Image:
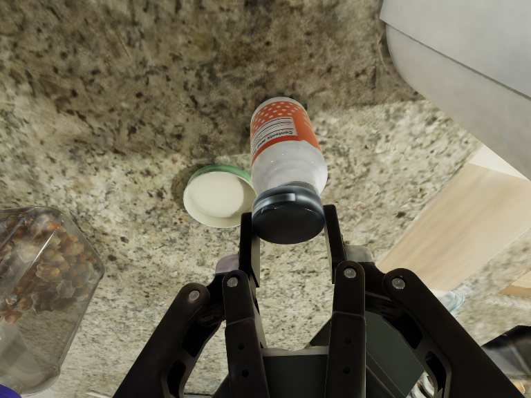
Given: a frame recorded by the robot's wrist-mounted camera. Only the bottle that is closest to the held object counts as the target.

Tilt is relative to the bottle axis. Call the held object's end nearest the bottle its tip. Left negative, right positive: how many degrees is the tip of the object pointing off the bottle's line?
4°
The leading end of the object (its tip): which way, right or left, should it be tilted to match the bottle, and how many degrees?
Left, 4°
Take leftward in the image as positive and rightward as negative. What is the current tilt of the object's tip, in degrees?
-4°
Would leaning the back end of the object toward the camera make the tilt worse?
No
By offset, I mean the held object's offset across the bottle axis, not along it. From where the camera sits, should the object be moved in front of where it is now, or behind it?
behind
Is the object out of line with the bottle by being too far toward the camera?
Yes
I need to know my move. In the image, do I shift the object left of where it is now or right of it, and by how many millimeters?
Right of it, 4.5 mm
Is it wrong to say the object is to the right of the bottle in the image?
Yes
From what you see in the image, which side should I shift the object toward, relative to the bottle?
The right
